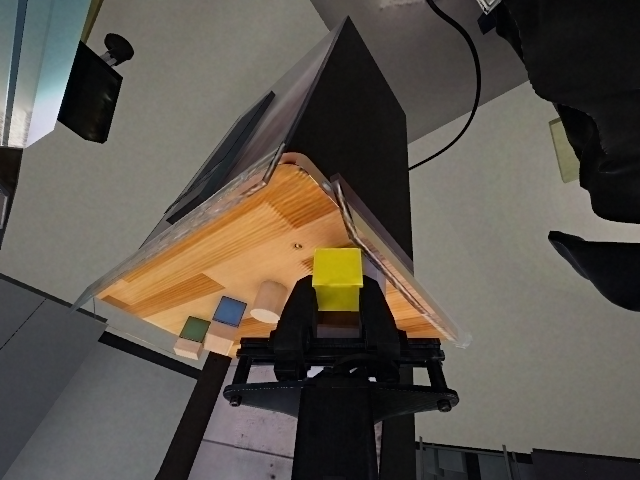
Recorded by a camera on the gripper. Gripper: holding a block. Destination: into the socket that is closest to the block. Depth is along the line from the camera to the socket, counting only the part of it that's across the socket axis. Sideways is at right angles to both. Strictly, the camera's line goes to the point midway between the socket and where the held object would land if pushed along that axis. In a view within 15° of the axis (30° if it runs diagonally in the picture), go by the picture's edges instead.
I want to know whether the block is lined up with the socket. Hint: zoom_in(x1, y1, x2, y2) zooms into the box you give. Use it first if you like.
zoom_in(270, 240, 390, 360)
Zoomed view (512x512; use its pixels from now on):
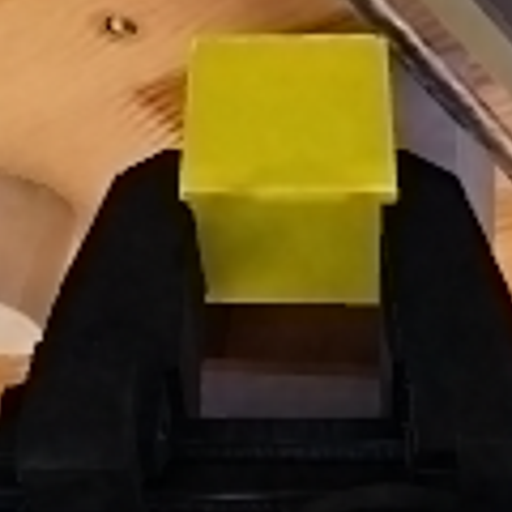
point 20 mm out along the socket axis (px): [262, 193]
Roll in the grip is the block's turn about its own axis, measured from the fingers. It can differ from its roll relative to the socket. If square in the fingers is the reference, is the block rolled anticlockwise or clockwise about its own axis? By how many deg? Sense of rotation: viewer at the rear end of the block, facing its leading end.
0 deg
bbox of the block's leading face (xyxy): [194, 147, 391, 308]
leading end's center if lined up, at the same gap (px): [289, 246]
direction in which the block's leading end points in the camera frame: [0.08, 0.71, 0.70]
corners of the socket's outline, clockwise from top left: [218, 175], [408, 171], [391, 365], [181, 358]
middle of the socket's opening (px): [297, 262]
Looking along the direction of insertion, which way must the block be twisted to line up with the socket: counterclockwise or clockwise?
clockwise
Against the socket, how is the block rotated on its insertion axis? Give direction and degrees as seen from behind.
Anticlockwise 8°
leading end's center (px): [292, 224]
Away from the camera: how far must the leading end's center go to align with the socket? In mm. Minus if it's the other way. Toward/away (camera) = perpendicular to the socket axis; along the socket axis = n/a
-4
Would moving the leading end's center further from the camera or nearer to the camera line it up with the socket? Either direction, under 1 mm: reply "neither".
nearer
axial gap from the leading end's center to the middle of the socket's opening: 5 mm
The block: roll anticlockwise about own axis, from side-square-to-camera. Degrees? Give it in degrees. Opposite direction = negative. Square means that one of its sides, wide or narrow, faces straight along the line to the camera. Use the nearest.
-3
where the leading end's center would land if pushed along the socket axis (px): [300, 240]
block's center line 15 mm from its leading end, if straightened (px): [266, 171]
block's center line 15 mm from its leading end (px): [289, 166]
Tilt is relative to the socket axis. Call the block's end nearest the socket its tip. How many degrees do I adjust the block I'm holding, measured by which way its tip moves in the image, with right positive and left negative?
13°
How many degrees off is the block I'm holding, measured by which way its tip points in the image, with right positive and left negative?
-13°
